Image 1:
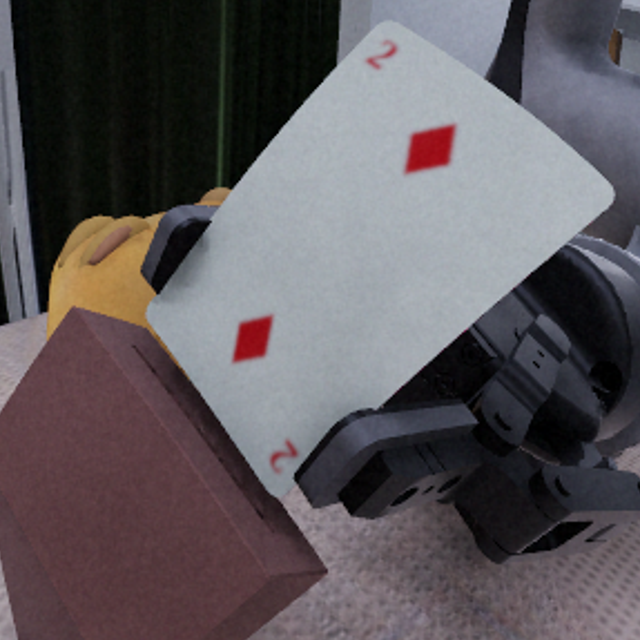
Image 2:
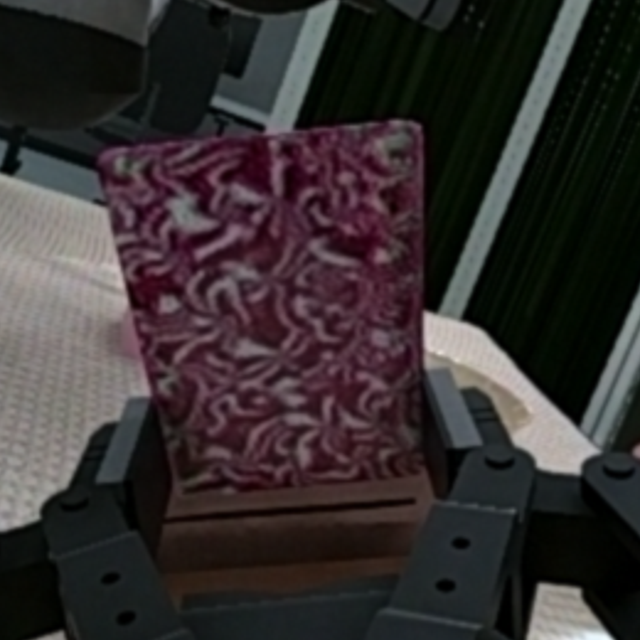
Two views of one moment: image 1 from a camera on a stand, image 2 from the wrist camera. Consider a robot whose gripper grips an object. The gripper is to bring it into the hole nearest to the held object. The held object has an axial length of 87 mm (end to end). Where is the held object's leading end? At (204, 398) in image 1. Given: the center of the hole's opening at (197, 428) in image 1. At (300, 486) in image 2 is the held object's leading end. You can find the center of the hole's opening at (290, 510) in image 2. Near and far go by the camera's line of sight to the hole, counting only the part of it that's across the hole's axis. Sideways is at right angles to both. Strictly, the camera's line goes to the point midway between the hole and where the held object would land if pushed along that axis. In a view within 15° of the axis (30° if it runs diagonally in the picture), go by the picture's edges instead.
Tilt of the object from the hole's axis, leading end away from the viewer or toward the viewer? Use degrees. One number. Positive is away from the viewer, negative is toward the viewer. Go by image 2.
-8
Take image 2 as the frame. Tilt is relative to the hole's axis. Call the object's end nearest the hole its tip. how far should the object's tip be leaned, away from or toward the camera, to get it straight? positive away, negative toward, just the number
+8°
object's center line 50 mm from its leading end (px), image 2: (279, 307)
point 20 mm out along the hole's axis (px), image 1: (258, 364)
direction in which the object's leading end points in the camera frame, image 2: [0.07, 0.84, 0.53]
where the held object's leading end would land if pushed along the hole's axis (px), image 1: (186, 419)
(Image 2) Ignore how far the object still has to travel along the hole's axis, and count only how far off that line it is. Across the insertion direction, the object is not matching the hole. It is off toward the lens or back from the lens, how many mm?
Back from the lens, 2 mm.
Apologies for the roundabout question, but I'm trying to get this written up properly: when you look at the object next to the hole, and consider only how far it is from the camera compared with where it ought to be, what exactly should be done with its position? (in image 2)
Move it closer to the camera
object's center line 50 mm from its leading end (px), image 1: (361, 223)
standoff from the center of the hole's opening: 6 mm
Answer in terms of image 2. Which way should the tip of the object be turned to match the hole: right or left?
Left
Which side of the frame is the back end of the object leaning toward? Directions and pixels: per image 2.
Left
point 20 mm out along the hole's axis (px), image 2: (286, 457)
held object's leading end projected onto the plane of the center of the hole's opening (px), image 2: (301, 502)
